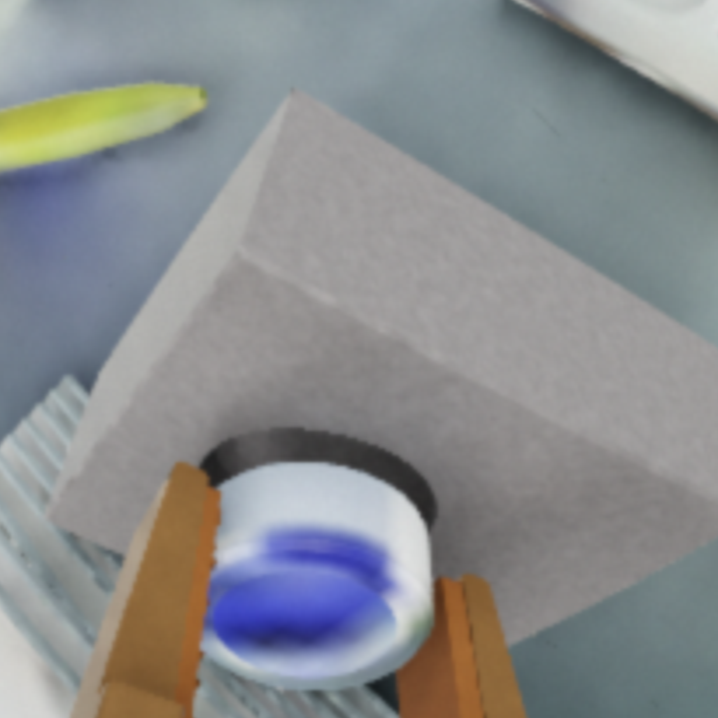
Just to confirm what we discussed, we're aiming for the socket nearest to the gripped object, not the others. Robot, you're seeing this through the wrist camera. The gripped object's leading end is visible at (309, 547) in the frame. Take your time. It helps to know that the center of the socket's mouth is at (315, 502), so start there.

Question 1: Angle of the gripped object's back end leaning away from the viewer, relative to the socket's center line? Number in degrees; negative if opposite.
-12.2

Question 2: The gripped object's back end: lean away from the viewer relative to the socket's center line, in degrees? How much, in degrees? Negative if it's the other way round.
-12.2

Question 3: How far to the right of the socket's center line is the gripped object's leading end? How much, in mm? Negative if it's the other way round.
0.2

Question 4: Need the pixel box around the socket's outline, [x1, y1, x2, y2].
[197, 428, 437, 561]

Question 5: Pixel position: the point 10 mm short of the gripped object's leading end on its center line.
(306, 606)

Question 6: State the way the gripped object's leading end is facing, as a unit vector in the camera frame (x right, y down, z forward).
[-0.01, -0.47, 0.88]

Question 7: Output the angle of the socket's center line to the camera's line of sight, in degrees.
57.9°

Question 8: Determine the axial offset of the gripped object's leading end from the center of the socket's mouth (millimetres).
6.9 mm

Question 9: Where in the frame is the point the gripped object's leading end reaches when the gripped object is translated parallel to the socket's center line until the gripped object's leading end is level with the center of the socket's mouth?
(316, 503)

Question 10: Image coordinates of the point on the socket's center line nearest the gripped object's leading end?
(308, 545)

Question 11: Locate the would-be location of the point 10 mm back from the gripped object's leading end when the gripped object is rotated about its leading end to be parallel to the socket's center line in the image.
(298, 613)

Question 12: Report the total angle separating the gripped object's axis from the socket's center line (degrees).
13.1°
